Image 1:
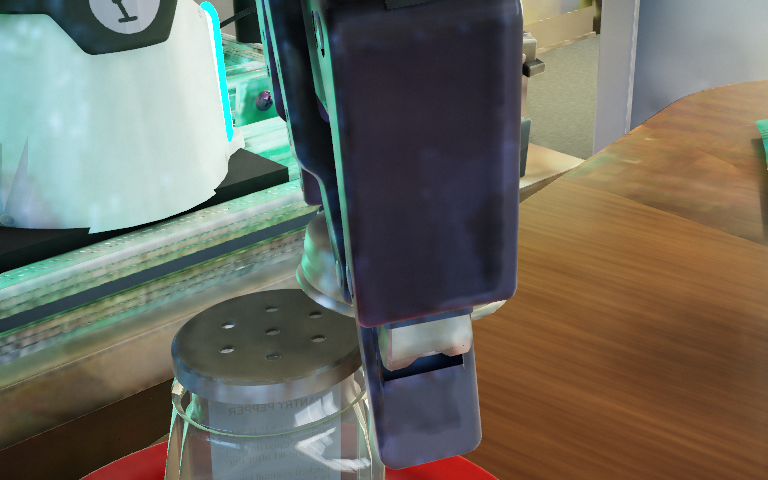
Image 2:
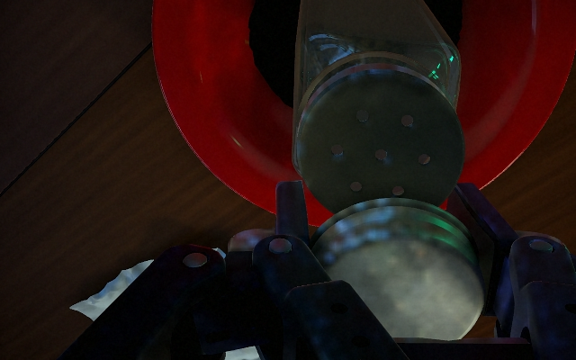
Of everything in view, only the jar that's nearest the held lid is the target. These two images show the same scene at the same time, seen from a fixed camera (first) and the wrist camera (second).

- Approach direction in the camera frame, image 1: [0.02, 0.91, 0.41]
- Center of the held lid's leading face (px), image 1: (403, 282)
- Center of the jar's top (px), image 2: (380, 156)
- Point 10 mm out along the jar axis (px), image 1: (269, 288)
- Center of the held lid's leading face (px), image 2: (389, 268)
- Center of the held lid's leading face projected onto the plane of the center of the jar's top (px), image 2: (387, 255)
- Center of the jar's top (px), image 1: (273, 330)
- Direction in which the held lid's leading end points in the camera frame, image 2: [-0.01, -0.59, 0.81]
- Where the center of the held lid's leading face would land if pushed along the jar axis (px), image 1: (403, 305)
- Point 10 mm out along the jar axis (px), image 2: (386, 174)
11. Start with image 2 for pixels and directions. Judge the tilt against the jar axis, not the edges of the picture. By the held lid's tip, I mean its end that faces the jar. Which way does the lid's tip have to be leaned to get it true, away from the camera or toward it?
Away
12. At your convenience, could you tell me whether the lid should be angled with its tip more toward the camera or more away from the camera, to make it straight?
Away
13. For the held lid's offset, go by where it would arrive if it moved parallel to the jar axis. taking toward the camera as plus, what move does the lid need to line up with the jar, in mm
+29.3 mm
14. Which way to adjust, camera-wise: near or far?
Near.
